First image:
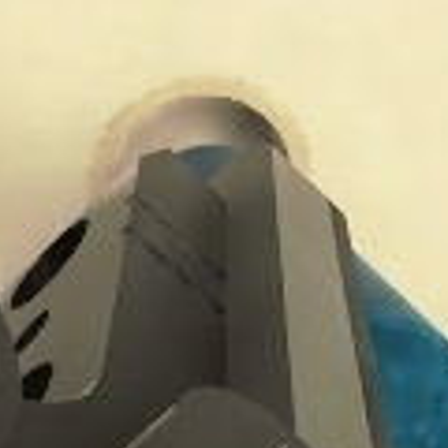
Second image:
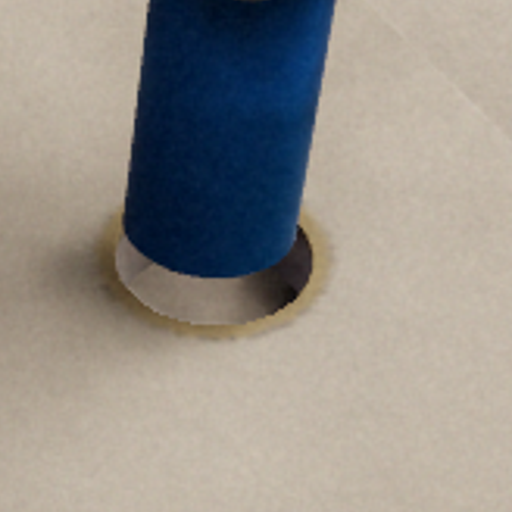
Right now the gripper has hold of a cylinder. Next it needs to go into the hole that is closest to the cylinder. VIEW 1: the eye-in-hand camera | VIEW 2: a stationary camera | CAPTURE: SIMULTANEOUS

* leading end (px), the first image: [209, 228]
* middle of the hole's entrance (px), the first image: [200, 184]
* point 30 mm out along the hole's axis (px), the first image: [255, 339]
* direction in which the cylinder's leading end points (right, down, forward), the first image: [-0.19, -0.07, 0.98]
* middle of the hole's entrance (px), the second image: [213, 254]
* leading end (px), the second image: [208, 231]
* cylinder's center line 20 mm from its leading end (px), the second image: [235, 37]
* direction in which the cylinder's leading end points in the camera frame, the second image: [-0.08, 0.85, 0.53]
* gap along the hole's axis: 0.49 cm
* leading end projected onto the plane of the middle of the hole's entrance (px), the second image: [207, 271]
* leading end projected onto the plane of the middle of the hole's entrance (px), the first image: [201, 206]
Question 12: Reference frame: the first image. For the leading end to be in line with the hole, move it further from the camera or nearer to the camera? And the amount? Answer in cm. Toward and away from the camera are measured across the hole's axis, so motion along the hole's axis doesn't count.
nearer, 0.23 cm
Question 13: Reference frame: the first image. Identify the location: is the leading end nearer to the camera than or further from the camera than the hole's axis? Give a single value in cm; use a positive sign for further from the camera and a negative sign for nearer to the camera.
0.23
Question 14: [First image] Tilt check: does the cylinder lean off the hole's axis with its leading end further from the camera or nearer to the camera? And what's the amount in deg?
further, 8°
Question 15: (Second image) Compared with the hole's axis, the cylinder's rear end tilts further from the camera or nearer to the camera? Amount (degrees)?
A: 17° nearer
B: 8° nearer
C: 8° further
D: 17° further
C
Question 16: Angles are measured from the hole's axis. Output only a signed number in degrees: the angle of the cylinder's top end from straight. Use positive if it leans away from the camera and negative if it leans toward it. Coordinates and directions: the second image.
8
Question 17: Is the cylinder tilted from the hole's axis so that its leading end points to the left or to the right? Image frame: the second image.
left
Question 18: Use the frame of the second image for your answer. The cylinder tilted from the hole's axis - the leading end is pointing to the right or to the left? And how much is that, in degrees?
left, 5°
